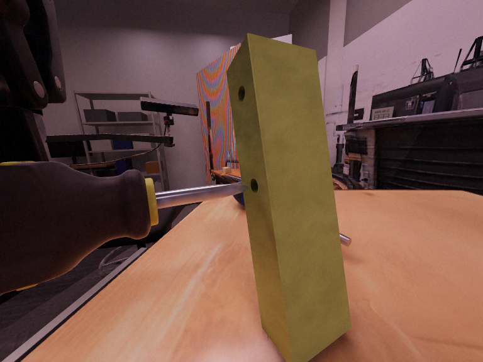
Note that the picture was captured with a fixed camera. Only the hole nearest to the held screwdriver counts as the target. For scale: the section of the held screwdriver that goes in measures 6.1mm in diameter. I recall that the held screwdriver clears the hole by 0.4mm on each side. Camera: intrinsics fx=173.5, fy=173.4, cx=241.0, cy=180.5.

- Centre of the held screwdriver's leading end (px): (247,187)
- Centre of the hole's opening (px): (254,185)
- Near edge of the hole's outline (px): (257,185)
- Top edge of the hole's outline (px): (252,178)
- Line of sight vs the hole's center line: 61°
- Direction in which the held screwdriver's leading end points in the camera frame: [0.87, -0.11, 0.48]
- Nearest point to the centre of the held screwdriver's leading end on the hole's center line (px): (247,186)
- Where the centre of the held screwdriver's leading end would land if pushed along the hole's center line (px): (254,186)
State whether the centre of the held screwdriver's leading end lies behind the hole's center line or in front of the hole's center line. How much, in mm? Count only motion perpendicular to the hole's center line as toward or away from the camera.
Behind, 0.2 mm
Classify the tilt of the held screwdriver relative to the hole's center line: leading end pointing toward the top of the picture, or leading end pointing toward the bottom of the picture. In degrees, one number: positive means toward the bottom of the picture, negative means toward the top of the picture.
1
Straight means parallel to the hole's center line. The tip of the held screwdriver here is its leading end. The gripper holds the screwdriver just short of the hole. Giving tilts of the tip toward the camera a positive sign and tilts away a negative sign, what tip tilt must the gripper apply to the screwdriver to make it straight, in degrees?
+4°
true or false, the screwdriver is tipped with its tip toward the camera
false
